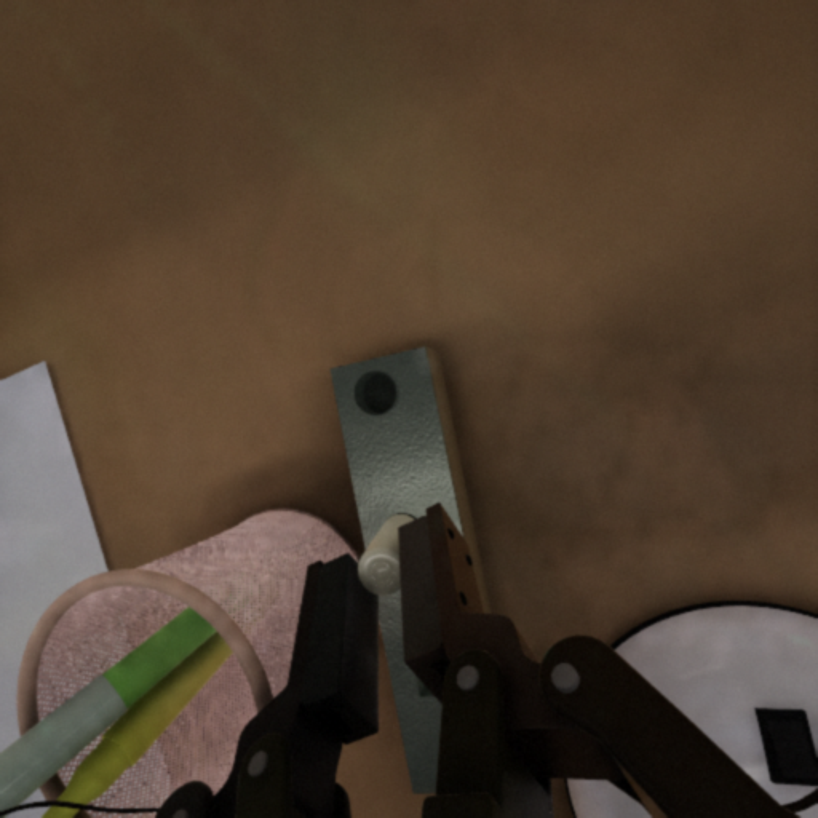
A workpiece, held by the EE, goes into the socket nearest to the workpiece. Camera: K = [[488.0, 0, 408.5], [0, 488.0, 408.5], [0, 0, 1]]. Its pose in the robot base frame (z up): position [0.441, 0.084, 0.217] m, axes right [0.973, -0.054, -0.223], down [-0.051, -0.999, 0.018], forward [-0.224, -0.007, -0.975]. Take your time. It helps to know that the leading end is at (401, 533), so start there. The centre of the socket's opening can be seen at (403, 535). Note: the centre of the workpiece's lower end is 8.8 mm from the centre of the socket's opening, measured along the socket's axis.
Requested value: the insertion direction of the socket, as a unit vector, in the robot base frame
[0.00, 0.00, -1.00]
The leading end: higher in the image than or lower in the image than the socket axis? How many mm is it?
3 mm higher
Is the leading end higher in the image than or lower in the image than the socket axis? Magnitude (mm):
3 mm higher
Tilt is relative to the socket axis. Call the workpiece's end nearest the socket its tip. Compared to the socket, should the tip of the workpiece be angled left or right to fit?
Right.
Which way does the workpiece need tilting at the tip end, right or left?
Right
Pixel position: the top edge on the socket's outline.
(403, 512)
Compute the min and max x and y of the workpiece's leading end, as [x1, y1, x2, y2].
[381, 513, 421, 553]
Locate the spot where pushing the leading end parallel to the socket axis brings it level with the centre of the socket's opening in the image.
(406, 527)
